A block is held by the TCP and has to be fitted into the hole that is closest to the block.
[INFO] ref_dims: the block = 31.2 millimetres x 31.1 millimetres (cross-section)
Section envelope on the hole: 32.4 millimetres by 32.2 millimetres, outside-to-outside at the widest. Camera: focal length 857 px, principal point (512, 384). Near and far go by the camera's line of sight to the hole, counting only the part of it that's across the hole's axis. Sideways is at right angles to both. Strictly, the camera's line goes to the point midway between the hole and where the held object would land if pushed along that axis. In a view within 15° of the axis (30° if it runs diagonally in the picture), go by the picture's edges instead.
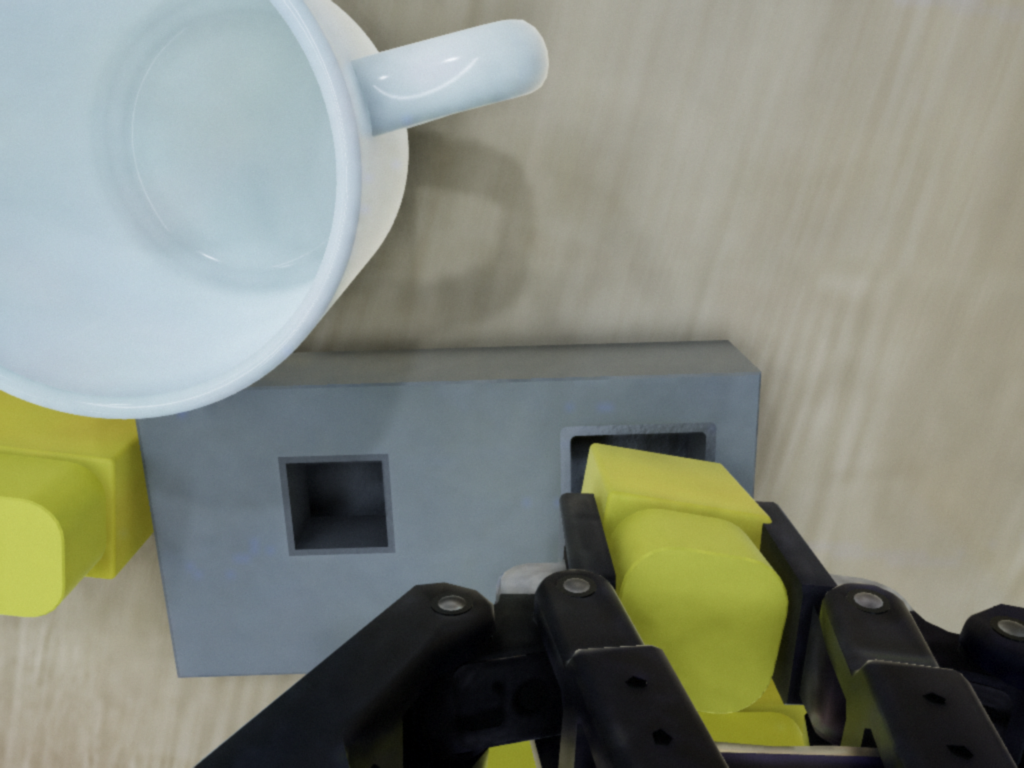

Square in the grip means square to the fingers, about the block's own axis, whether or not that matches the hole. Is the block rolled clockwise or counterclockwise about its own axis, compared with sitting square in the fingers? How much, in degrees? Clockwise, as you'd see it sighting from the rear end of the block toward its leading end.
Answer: clockwise, 7 degrees
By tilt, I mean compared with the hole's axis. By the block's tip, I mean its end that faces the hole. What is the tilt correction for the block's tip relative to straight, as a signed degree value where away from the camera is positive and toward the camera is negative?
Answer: -7°
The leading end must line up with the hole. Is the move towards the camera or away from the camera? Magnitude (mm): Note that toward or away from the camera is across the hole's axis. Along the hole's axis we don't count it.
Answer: towards, 0.6 mm
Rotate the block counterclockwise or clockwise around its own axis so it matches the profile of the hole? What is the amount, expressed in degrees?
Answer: counterclockwise, 11 degrees
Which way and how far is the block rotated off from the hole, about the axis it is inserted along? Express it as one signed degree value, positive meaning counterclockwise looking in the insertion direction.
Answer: -11°
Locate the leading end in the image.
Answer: (644, 517)
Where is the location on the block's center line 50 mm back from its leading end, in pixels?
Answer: (688, 610)
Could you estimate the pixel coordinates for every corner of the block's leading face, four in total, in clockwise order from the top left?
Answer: (590, 441), (724, 463), (696, 591), (566, 570)
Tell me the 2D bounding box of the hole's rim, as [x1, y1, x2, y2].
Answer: [570, 431, 706, 558]
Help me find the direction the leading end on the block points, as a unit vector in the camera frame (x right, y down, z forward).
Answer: [0.00, -0.17, 0.99]
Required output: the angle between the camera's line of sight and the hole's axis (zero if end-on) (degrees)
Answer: 26 degrees
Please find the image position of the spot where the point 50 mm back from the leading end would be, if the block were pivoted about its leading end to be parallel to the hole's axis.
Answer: (691, 643)
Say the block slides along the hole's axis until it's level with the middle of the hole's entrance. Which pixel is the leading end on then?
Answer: (637, 498)
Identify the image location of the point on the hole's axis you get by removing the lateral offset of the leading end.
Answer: (644, 515)
